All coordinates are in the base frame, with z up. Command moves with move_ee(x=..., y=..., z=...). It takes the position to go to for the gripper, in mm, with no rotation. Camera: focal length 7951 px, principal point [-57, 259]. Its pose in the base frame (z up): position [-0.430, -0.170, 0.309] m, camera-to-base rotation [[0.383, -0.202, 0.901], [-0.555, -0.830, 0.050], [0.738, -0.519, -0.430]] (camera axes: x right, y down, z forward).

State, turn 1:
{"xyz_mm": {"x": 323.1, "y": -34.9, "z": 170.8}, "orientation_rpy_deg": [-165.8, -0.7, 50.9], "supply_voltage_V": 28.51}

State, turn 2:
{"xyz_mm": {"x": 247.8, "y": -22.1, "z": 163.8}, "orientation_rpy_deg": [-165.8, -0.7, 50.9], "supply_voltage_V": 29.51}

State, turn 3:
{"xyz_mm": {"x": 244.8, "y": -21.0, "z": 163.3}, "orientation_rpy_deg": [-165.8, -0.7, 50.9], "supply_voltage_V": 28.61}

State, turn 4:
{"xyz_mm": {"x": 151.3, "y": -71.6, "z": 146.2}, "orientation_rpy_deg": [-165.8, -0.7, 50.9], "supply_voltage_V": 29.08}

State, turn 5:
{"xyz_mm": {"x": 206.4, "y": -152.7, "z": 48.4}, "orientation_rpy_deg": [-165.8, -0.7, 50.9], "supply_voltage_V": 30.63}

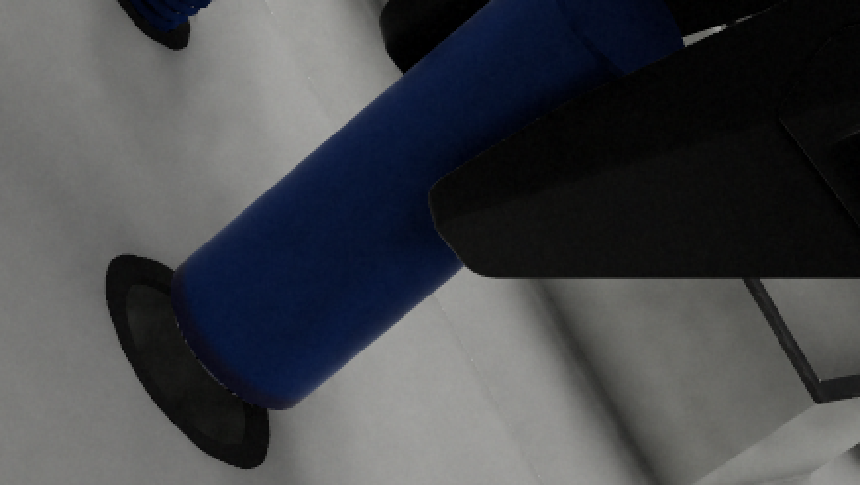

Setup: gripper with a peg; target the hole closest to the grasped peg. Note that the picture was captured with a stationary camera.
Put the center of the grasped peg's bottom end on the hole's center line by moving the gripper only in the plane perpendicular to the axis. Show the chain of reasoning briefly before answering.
Now at {"x": 206.4, "y": -152.7, "z": 48.4}
Move by {"x": -2.2, "y": 0.5, "z": 0.0}
x: 206.4 - 2.2 = 204.2
y: -152.7 + 0.5 = -152.2
z: 48.4 + 0.0 = 48.4
So: move_ee(x=204.2, y=-152.2, z=48.4)
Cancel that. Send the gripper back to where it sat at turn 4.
move_ee(x=151.3, y=-71.6, z=146.2)
